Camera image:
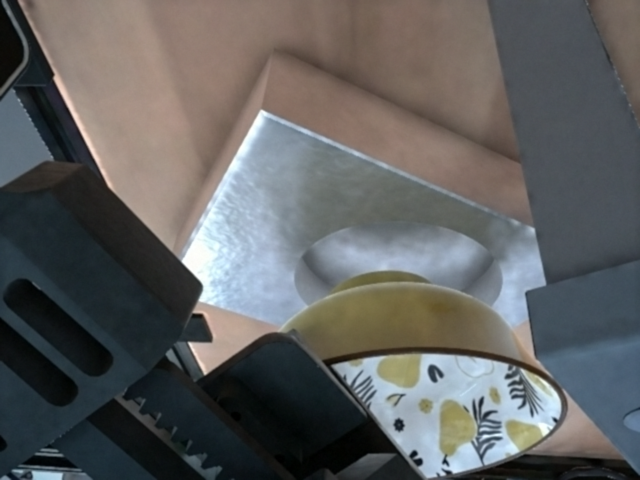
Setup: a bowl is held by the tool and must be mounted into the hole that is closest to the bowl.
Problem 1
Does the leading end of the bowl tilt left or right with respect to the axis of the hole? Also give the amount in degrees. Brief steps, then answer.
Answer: Leading end at (381, 304)
50 mm back along its center line: (395, 416)
If it were straight, that would be at (379, 417)
The difference has a component of 16.3 px right
At about 2.69 px/mm, that's 16.3 / 2.69 = 6.1 mm
Its rear end leans asin(6.1 / 50) = 7° that way, so its leading end points left
So: left, 7°
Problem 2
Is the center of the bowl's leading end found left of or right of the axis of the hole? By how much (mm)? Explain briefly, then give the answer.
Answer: Leading end at (381, 304), hole at (396, 286)
Gap along the axis ≈ 4.2 mm
Pushed straight in, it lands at (381, 295)
Its miss has a component of 14.2 px left
Scale that way ≈ 2.36 px/mm
Offset = 14.2 / 2.36 = 6.0 mm
So: left, 6.0 mm
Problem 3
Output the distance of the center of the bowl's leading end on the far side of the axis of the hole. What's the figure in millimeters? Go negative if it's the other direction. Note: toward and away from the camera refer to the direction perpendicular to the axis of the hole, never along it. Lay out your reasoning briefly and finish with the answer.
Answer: Leading end at (381, 304), hole at (396, 286)
Gap along the axis ≈ 4.2 mm
Pushed straight in, it lands at (381, 295)
Its miss has a component of 9.5 px away from the camera
Scale that way ≈ 1.28 px/mm
Offset = 9.5 / 1.28 = 7.4 mm
So: 7.4
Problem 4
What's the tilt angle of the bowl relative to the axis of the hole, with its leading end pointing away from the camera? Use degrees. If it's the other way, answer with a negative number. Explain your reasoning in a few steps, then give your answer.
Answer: Leading end at (381, 304)
50 mm back along its center line: (395, 416)
If it were straight, that would be at (379, 417)
The difference has a component of 1.5 px towards the camera
At about 1.01 px/mm, that's 1.5 / 1.01 = 1.5 mm
Its rear end leans asin(1.5 / 50) = 2° that way, so its leading end points away from the camera
So: 2
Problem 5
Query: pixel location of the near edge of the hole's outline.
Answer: (398, 220)
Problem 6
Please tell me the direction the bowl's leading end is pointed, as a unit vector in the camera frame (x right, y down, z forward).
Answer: [-0.04, -0.77, 0.64]
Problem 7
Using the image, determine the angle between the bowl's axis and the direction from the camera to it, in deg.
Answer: 57°
